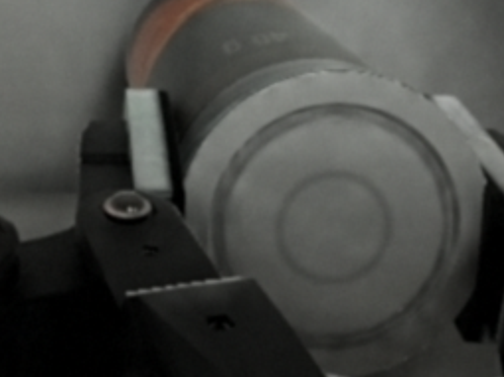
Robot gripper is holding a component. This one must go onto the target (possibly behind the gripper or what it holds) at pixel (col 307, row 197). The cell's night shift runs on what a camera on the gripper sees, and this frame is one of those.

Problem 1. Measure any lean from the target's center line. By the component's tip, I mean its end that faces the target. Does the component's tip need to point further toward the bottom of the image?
No
